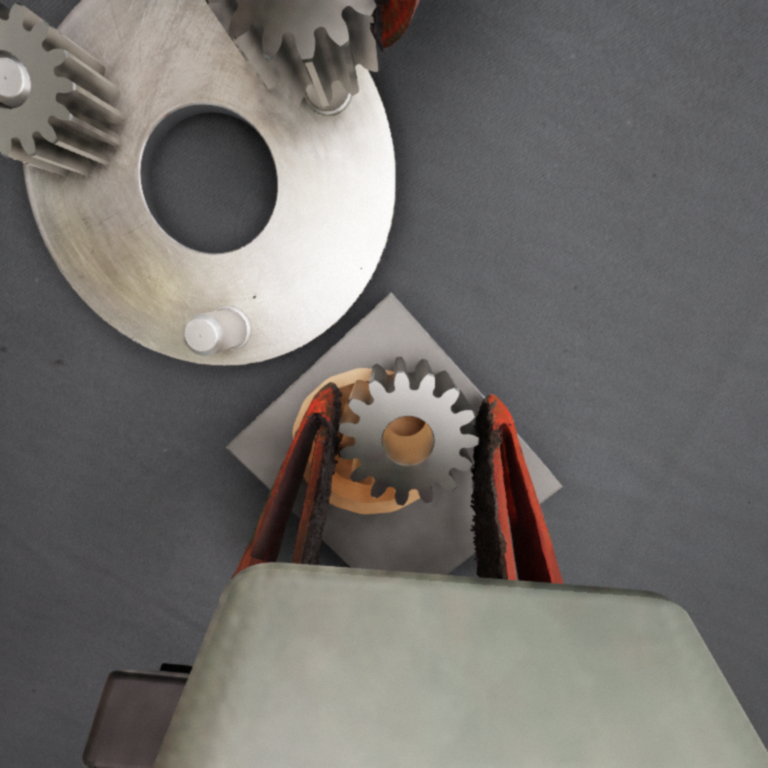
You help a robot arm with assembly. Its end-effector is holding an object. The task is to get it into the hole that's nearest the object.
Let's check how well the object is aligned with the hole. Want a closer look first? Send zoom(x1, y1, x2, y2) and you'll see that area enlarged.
zoom(260, 270, 570, 580)
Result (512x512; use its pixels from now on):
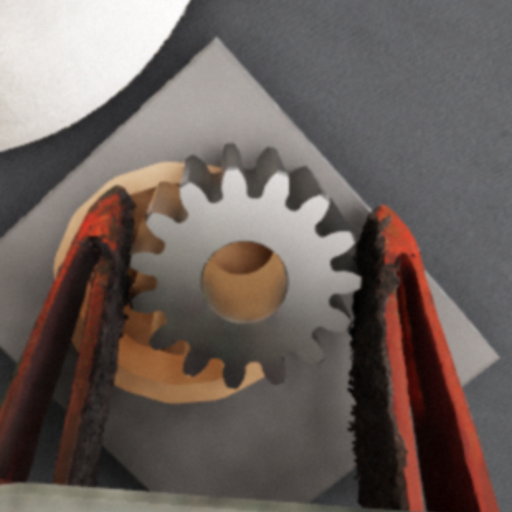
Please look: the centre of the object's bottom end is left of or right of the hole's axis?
Right
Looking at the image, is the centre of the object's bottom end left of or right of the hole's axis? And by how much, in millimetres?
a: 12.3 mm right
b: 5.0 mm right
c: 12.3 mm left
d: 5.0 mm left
a
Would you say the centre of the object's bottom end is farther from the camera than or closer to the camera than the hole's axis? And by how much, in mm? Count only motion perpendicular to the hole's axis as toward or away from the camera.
Closer, 12.4 mm
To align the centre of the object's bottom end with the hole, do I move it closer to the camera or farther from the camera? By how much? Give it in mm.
Farther, 12.4 mm
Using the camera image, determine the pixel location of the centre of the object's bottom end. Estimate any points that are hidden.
x=240, y=240
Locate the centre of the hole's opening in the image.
x=180, y=287
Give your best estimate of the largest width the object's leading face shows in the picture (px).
197 px
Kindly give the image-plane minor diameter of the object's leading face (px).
188 px
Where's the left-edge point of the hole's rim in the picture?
x=73, y=281
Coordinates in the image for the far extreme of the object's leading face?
x=233, y=332
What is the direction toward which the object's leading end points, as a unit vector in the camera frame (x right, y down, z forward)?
[0.02, -0.23, 0.97]
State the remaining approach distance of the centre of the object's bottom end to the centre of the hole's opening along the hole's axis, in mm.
2.4 mm
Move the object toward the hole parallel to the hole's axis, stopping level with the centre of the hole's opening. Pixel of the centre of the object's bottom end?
x=239, y=237
